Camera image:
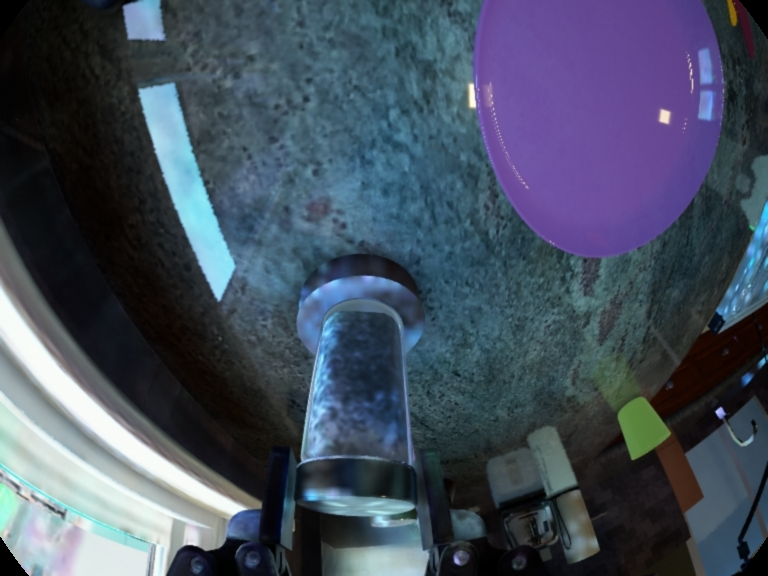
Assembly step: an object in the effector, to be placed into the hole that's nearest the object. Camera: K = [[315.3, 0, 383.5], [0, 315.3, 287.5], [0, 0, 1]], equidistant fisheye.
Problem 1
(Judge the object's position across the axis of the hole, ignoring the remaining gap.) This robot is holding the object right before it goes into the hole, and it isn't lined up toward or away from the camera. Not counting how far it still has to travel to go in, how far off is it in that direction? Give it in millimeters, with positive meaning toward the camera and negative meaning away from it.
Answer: +6.7 mm

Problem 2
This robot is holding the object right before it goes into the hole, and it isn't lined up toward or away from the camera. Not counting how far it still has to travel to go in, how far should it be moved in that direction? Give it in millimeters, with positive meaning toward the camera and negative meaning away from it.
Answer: -6.7 mm

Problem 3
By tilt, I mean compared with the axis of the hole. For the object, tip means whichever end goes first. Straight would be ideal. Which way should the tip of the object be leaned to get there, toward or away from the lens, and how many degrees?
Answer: Away from the lens, 1.6°

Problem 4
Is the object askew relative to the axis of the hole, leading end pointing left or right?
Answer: right

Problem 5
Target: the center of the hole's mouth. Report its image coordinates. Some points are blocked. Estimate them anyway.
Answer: (361, 329)

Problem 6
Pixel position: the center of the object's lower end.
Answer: (362, 325)

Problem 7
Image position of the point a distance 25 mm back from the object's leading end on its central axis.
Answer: (360, 364)

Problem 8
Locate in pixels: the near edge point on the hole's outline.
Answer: (359, 297)

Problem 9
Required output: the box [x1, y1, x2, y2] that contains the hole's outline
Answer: [320, 297, 402, 355]

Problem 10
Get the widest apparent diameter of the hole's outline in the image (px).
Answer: 82

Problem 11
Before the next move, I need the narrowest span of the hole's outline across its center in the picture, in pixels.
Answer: 57

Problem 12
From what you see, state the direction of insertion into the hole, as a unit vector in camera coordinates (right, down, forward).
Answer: [-0.10, -0.62, 0.78]

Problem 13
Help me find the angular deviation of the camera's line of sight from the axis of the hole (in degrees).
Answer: 45.7

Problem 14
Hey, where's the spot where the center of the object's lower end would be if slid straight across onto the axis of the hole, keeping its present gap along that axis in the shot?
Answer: (361, 334)

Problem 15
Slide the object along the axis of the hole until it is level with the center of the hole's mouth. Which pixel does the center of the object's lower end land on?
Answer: (361, 320)
